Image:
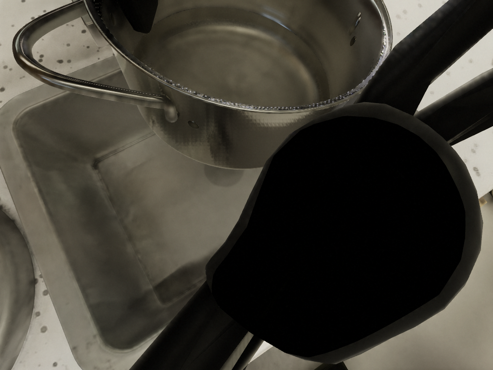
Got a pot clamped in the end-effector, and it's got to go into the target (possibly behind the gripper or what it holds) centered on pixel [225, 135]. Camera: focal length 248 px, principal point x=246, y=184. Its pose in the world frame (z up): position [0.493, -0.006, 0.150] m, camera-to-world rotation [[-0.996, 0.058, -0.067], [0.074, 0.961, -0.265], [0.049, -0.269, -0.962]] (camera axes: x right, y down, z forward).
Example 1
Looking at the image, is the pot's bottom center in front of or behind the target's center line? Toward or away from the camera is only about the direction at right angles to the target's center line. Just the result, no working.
behind

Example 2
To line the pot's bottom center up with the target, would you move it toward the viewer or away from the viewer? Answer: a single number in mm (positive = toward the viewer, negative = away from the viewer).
25.9

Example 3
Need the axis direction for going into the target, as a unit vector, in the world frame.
[0.00, 0.00, -1.00]

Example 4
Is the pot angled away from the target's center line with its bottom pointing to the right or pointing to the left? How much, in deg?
left, 8 degrees

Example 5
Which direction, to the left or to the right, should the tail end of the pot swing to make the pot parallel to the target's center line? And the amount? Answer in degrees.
left, 8 degrees

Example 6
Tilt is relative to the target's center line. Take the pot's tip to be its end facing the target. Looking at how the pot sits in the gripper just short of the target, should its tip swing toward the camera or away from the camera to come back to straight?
Its tip should swing 7° away from the camera.

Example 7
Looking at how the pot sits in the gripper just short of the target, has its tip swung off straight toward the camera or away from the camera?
Its tip has swung 7° toward the camera.

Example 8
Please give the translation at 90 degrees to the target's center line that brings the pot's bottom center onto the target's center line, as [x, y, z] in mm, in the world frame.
[6.3, 25.8, 0.0]

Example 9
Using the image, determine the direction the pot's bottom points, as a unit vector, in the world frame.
[0.13, 0.11, -0.98]

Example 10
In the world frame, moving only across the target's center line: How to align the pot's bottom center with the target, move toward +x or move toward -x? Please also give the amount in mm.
+x, 6.3 mm

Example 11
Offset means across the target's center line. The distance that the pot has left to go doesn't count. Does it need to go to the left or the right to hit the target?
left

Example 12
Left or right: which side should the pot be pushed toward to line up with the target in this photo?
left
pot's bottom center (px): x=233, y=93
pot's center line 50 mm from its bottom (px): x=246, y=16
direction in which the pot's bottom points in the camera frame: [-0.17, 0.38, 0.91]
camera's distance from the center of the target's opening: 16.5 cm
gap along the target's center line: 8.2 mm
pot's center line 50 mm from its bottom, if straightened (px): x=232, y=24
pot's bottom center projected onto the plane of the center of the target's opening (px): x=233, y=100
